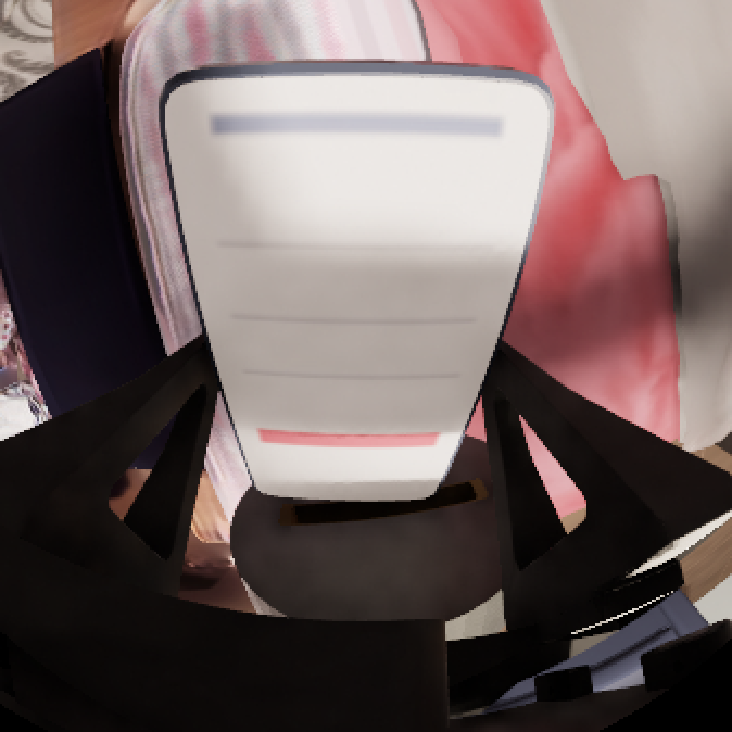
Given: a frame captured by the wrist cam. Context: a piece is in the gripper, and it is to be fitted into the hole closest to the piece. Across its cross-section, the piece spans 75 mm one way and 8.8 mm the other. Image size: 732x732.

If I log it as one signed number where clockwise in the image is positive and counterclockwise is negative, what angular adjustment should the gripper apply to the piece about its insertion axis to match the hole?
-4°
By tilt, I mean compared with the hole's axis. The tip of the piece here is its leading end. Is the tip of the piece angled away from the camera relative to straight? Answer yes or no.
yes
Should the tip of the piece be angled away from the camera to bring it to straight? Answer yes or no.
no
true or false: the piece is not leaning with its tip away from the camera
false
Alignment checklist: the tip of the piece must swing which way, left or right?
right
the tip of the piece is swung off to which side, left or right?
left
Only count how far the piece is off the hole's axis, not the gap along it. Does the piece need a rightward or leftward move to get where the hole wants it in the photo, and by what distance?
Rightward, 14.8 mm
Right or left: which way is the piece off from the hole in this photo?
It's off to the left.
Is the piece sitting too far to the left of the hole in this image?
Yes
